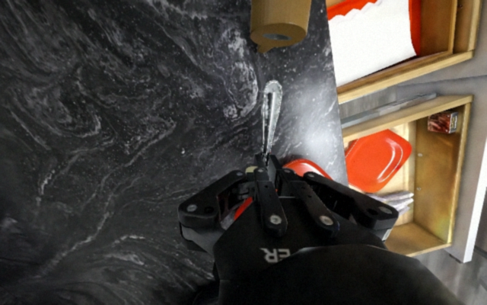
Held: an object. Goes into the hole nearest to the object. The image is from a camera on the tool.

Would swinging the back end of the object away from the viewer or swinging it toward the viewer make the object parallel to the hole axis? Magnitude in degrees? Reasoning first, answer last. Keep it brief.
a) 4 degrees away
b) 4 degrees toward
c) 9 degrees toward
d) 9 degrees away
If it were straight, the object would be seen about 81° from end-on
It's seen about 85° from end-on
Its back end leans 85 - 81 = 4° away from the viewer, so its leading end points toward the viewer
Answer: b
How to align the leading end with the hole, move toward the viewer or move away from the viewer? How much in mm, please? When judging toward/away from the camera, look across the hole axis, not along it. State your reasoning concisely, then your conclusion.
Leading end at (273, 79), hole at (277, 37)
Gap along the axis ≈ 32.5 mm
Pushed straight in, it lands at (277, 38)
Its miss has a component of 1.2 px away from the viewer
Scale that way ≈ 0.5 px/mm
Offset = 1.2 / 0.5 = 2.4 mm
Answer: 2.4 mm toward
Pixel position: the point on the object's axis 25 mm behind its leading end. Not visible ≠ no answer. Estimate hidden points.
(271, 107)
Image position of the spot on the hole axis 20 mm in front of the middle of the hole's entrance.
(274, 63)
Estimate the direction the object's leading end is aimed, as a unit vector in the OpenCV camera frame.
[0.04, -0.93, -0.36]
